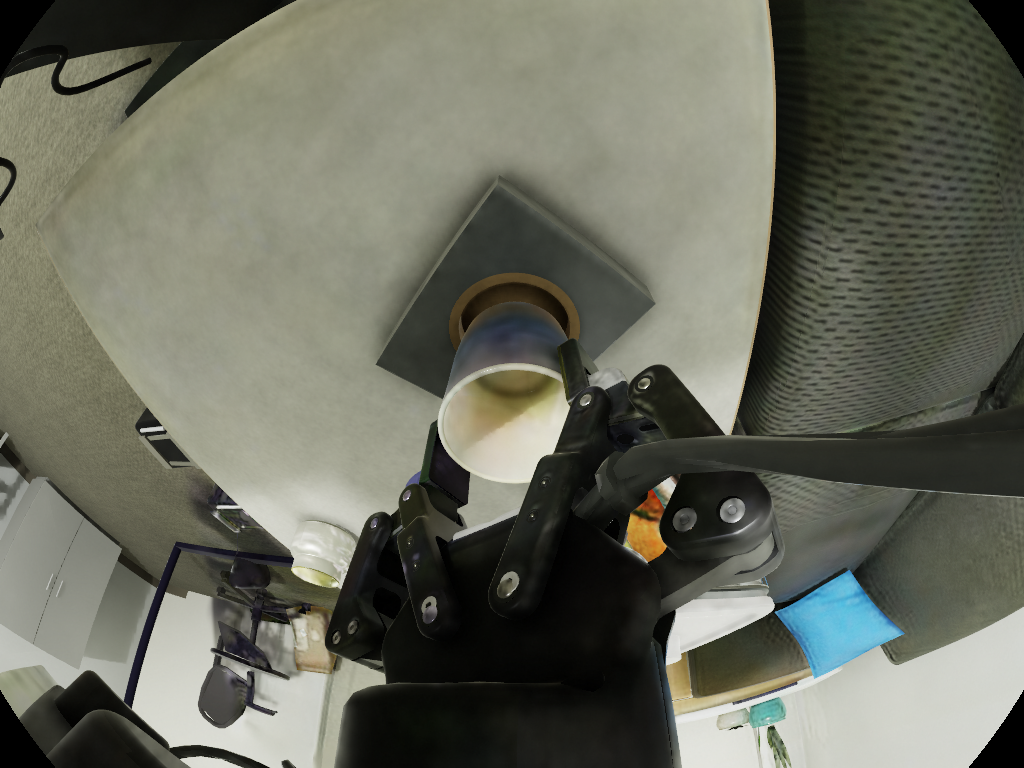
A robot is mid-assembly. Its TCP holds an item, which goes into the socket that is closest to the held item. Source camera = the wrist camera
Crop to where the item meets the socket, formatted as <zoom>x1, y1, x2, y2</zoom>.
<zoom>380, 130, 710, 460</zoom>
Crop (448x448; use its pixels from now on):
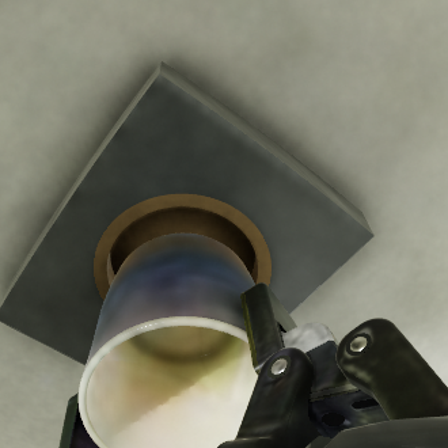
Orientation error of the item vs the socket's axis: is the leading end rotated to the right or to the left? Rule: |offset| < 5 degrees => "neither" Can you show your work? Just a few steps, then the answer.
Leading end at [183, 295]
50 mm back along its center line: [183, 375]
If it were straight, that would be at [181, 390]
The difference has a component of 1.8 px to the right
At about 3.17 px/mm, that's 1.8 / 3.17 = 0.6 mm
Its tail end leans asin(0.6 / 50) = 1° that way, so its leading end points to the left
=> neither
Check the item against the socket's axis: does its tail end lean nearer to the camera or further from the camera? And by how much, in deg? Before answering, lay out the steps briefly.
If it were straight, the item would be seen about 37° from end-on
It's seen about 30° from end-on
Its tail end leans 37 - 30 = 7° nearer to the camera, so its leading end points further from the camera
=> nearer, 7 degrees
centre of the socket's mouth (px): [182, 273]
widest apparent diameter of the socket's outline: 151 px
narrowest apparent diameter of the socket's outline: 124 px
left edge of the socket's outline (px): [107, 273]
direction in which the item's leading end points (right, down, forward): [0.00, -0.57, 0.82]
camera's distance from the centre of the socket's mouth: 22.7 cm
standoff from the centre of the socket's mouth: 14.4 mm
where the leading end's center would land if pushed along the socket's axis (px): [183, 274]
